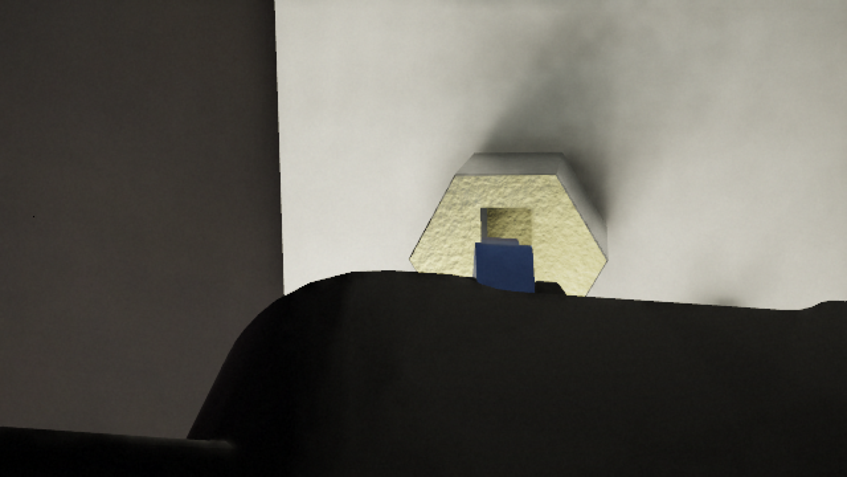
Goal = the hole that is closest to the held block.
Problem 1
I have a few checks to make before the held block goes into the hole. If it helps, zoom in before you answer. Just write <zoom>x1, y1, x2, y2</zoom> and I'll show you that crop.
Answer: <zoom>400, 170, 610, 380</zoom>
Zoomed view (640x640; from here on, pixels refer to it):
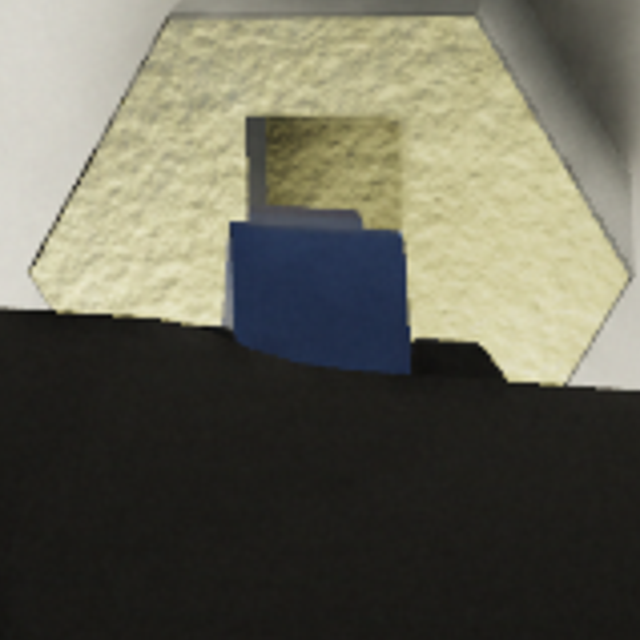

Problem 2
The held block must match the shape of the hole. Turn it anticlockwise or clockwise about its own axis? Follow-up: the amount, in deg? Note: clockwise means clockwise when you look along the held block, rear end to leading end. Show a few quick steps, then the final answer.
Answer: Across its leading end, its midline runs from [236, 353] to [348, 359]
Matched to the hole, that would run from [236, 358] to [348, 354]
So it's rolled about 5° clockwise
So: anticlockwise, 5 degrees

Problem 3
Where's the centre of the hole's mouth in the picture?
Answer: [325, 275]

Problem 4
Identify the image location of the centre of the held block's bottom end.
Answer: [292, 356]

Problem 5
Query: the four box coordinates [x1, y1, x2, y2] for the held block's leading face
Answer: [226, 203, 360, 505]

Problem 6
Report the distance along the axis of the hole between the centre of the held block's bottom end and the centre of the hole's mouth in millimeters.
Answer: Can't tell exactly when looking along the axis: roughly 8 to 30 mm. A side view would settle it.

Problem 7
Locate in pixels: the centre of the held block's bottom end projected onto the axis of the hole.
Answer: [290, 366]

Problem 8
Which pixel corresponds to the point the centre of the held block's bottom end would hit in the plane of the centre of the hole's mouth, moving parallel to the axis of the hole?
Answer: [326, 266]
